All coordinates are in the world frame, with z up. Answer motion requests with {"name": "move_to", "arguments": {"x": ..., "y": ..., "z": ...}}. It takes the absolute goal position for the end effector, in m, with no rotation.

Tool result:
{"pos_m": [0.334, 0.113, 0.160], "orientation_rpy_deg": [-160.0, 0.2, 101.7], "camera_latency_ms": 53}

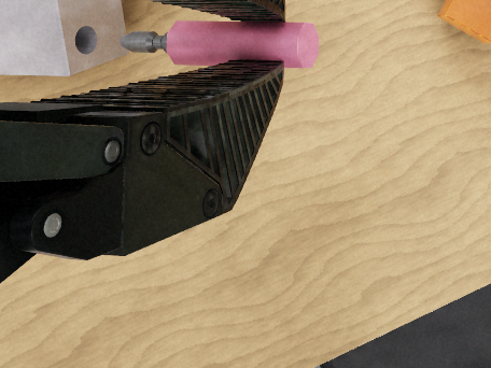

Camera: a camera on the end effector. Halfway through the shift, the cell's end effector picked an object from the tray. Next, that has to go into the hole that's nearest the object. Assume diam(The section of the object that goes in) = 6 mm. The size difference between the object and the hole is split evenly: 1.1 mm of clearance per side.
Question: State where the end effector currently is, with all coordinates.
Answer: [0.334, 0.113, 0.160]
